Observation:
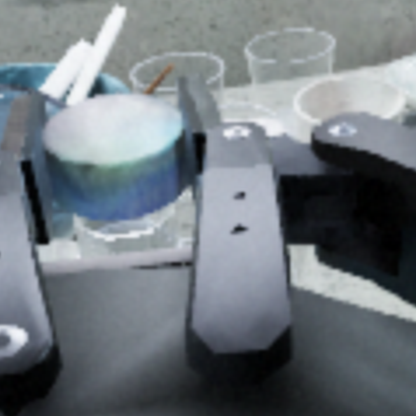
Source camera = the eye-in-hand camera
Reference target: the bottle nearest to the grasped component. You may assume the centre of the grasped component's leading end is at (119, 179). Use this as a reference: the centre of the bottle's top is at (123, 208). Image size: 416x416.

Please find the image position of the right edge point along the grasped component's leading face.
(190, 169)
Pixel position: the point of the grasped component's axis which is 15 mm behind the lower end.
(113, 126)
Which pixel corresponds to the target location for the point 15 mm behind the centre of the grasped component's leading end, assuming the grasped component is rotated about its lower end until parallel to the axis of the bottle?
(112, 124)
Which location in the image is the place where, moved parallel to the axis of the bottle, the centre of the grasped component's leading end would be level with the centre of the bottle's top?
(128, 241)
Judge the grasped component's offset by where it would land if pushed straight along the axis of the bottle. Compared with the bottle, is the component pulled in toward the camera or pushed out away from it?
Pulled in
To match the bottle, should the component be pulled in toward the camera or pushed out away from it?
Pushed out
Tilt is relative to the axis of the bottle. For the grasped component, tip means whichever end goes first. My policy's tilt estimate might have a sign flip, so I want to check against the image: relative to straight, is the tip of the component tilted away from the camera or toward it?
The tip is tilted away from the camera.
